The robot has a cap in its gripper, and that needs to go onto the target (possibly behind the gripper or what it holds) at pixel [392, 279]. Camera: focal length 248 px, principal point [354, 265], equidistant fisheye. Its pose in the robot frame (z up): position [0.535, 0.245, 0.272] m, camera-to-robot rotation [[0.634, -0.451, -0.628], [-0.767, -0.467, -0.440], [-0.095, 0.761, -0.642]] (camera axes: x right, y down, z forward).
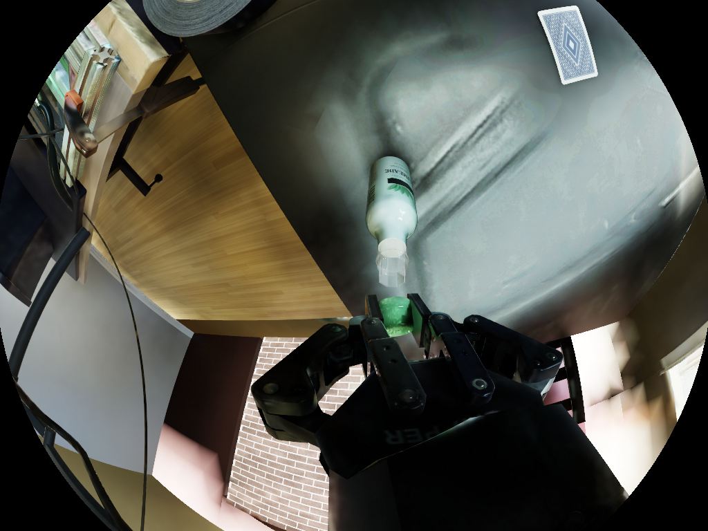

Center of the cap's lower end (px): [392, 304]
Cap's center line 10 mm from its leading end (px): [394, 318]
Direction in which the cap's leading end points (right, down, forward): [-0.06, -0.85, 0.53]
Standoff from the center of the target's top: 0.0215 m
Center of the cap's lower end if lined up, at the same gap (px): [392, 304]
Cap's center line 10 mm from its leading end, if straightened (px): [392, 317]
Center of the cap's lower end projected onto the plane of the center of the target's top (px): [392, 278]

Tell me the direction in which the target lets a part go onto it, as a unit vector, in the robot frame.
[0.00, 0.00, -1.00]

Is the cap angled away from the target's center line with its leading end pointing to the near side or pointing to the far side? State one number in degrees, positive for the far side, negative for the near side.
-9

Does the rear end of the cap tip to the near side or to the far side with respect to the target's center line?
Far side

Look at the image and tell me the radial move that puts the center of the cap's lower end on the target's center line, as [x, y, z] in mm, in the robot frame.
[-0.3, -0.2, 0.0]

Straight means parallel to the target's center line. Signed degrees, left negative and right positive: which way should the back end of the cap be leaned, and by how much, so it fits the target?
-8°

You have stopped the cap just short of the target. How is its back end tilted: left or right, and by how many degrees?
Right, 8°

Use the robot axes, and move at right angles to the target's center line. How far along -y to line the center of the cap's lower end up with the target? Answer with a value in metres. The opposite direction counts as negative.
0.0002

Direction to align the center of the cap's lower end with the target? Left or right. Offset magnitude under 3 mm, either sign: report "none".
none

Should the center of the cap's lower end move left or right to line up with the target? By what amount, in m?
0.0001 m left

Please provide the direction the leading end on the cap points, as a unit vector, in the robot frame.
[0.01, 0.21, -0.98]

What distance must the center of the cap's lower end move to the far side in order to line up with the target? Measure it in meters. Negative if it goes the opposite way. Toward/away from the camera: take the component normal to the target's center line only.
0.0004
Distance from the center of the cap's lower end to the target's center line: 0.0004 m
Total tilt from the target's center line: 12 degrees
